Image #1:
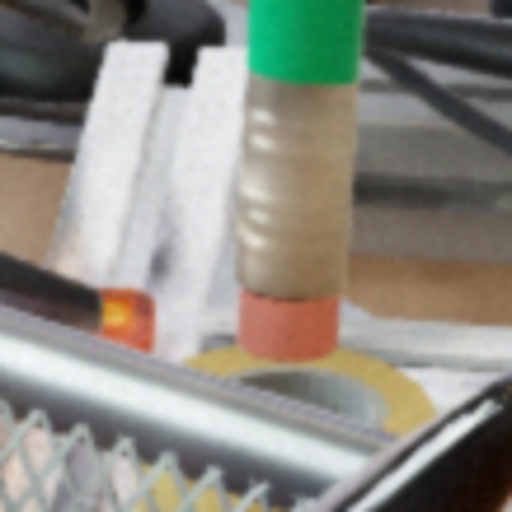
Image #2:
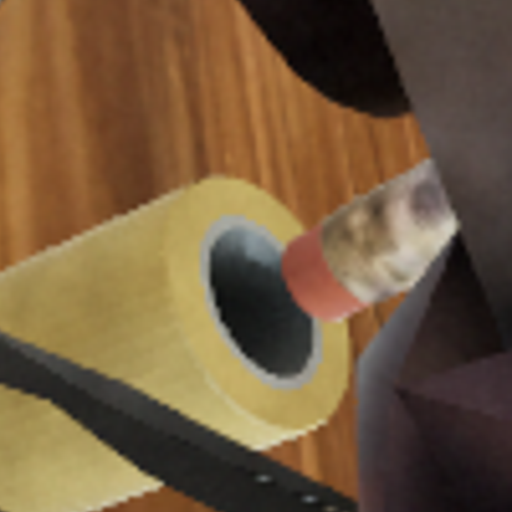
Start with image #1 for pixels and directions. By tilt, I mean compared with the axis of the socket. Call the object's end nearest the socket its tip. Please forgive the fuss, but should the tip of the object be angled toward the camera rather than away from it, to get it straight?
No
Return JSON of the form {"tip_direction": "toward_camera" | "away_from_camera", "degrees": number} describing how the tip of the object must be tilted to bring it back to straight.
{"tip_direction": "away_from_camera", "degrees": 5}
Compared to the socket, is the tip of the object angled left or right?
Left.
